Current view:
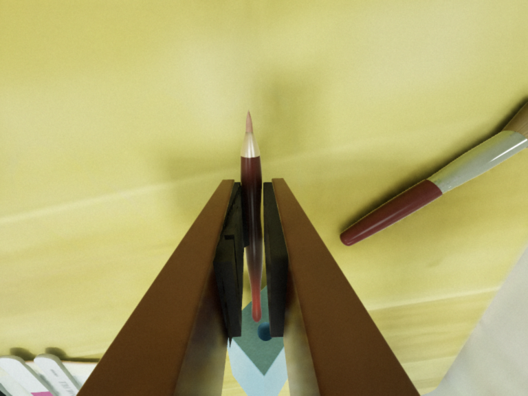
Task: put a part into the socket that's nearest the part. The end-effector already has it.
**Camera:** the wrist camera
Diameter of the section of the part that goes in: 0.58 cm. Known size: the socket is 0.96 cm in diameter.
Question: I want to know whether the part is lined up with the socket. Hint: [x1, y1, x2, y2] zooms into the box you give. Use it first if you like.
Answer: [220, 280, 320, 380]
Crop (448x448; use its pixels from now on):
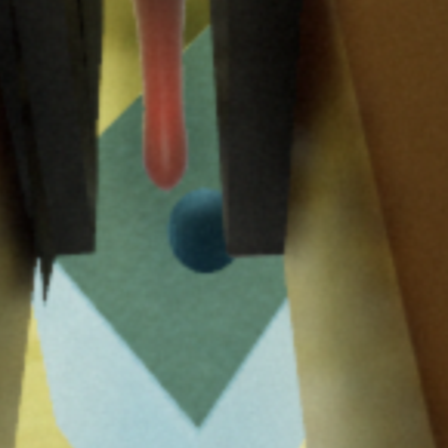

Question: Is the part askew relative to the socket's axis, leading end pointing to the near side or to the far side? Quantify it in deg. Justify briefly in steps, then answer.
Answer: If it were straight, the part would be seen about 28° from end-on
It's seen about 27° from end-on
Its tail end leans 28 - 27 = 1° to the near side, so its leading end points to the far side
Answer: Far side, 1°

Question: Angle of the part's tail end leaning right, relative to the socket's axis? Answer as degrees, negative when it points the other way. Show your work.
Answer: Leading end at [167, 188]
30 mm back along its center line: [160, 40]
If it were straight, that would be at [161, 37]
The difference has a component of 0.5 px left
At about 8.98 px/mm, that's 0.5 / 8.98 = 0.1 mm
Its tail end leans asin(0.1 / 30) = 0° that way
Answer: 0

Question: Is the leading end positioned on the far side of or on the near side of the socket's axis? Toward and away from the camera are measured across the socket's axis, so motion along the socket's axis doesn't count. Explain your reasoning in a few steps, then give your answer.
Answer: Leading end at [167, 188], socket at [205, 229]
Gap along the axis ≈ 2.2 mm
Pushed straight in, it lands at [167, 198]
Its miss has a component of 32.2 px to the far side
Scale that way ≈ 8.52 px/mm
Offset = 32.2 / 8.52 = 3.8 mm
Answer: Far side
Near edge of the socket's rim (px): [207, 273]
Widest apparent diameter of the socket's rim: 84 px
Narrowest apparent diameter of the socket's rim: 76 px
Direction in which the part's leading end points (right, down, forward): [0.01, 0.88, 0.48]
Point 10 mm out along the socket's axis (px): [205, 184]
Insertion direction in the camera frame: [0.00, 0.89, 0.46]
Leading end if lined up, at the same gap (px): [205, 219]
